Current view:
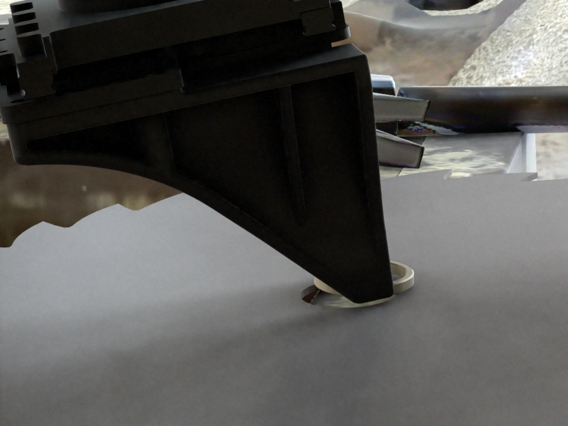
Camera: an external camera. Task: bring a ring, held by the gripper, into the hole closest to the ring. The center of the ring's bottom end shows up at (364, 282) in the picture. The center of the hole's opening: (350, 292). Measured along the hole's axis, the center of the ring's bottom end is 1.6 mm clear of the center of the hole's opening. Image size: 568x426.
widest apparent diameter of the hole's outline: 101 px
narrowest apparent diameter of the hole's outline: 29 px
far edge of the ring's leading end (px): (363, 268)
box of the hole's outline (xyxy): [300, 277, 400, 307]
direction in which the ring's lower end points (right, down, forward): [0.01, 0.97, 0.25]
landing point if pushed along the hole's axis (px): (364, 287)
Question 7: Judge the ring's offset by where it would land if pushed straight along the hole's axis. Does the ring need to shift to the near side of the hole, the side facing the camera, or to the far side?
near
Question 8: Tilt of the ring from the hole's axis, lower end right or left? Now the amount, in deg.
left, 3 degrees
